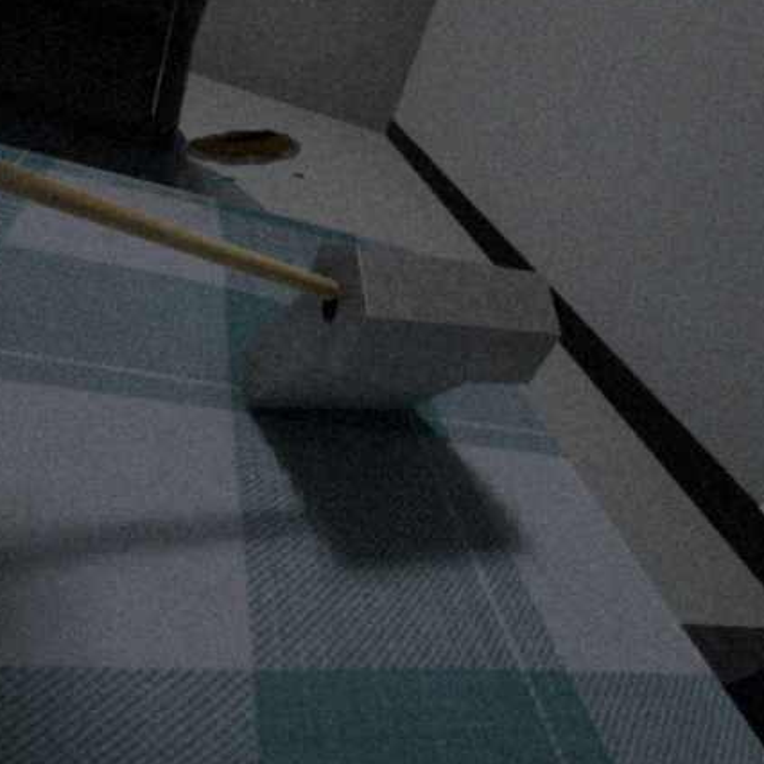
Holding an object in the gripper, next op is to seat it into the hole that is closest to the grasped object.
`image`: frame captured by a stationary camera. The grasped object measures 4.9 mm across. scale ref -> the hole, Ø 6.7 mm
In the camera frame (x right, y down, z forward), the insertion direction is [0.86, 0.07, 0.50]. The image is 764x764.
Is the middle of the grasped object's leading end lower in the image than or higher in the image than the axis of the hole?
higher
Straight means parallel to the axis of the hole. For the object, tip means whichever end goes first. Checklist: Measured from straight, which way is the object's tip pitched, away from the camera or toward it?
The tip is pitched 2° away from the camera.
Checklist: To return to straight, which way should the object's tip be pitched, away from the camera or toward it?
The tip should be pitched 2° toward the camera.
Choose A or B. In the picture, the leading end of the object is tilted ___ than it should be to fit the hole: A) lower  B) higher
A
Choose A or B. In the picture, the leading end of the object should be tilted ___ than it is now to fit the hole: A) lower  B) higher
B
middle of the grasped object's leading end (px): (333, 291)
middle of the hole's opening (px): (329, 306)
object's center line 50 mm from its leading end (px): (124, 219)
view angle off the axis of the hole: 61 deg
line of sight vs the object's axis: 60 deg
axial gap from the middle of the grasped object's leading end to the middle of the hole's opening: 0 mm
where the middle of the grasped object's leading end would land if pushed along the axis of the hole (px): (335, 291)
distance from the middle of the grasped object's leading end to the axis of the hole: 4 mm
